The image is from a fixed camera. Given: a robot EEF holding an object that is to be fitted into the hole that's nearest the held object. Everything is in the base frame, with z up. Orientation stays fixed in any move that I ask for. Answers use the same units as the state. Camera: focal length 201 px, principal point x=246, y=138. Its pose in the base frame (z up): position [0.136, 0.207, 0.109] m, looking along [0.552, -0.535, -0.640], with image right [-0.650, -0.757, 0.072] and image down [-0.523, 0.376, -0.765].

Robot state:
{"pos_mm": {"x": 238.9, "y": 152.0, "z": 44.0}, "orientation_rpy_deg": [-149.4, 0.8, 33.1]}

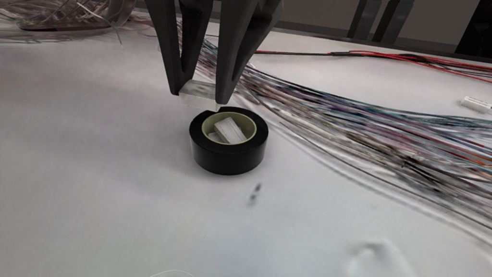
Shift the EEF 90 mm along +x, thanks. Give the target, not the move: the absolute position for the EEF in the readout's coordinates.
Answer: {"x": 328.9, "y": 152.0, "z": 44.0}
